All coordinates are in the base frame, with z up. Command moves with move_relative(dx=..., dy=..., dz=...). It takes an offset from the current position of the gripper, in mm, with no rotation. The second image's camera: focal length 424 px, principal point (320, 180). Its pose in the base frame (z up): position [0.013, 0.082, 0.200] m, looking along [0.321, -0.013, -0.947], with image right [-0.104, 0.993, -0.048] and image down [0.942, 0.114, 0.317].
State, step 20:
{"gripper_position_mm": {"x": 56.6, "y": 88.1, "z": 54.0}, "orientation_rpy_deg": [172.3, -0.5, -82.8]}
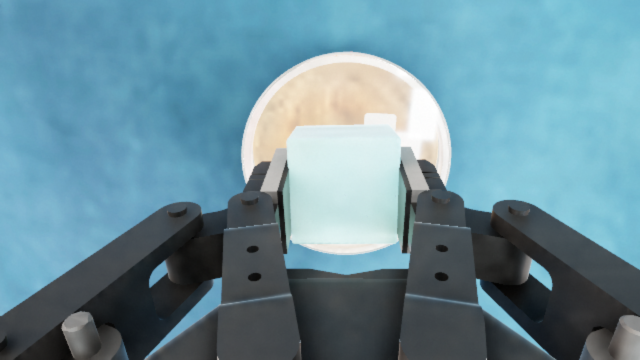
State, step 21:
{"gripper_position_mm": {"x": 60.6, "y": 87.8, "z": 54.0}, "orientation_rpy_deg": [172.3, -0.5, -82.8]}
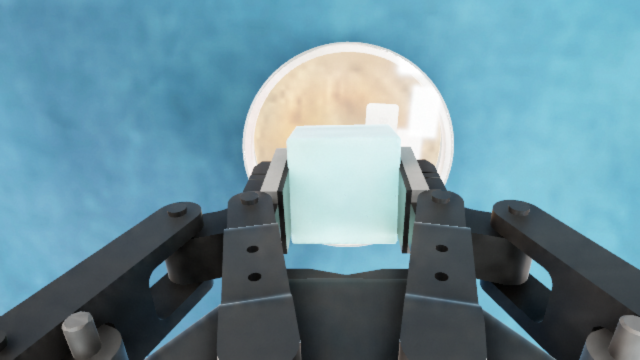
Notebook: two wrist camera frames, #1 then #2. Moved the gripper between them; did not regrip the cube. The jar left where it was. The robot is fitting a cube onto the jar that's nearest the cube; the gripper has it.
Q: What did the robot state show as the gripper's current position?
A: {"x": 60.6, "y": 87.8, "z": 54.0}
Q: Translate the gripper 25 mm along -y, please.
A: move_relative(dx=0.0, dy=-25.0, dz=0.0)
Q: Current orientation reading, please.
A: [172.3, -0.5, -82.8]
